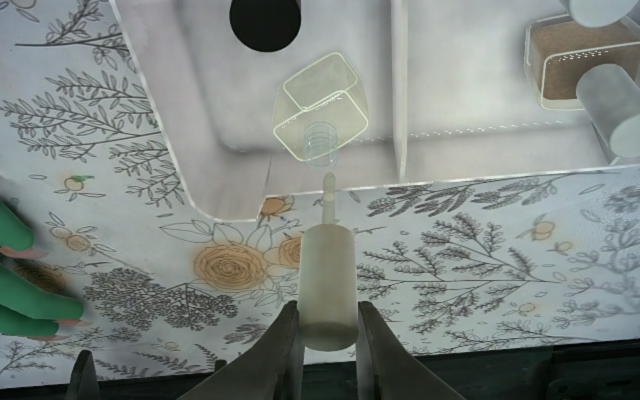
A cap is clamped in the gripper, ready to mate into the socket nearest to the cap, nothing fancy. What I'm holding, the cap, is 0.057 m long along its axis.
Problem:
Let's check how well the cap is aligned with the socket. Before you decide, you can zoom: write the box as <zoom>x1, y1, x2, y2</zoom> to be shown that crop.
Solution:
<zoom>280, 130, 400, 250</zoom>
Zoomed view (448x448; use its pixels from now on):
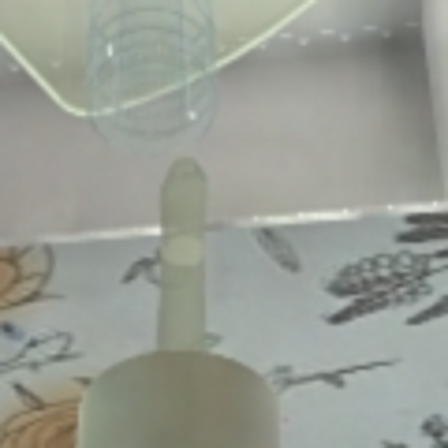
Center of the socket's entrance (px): x=151, y=111
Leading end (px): x=183, y=165
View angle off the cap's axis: 44°
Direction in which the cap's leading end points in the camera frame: [0.02, -0.73, 0.68]
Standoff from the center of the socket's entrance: 0.0040 m
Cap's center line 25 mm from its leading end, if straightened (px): x=188, y=382
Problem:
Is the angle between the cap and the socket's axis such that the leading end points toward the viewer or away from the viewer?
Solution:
Toward
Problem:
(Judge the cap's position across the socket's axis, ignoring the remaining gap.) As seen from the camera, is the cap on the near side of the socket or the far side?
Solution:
far
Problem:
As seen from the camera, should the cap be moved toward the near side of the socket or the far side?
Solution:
near
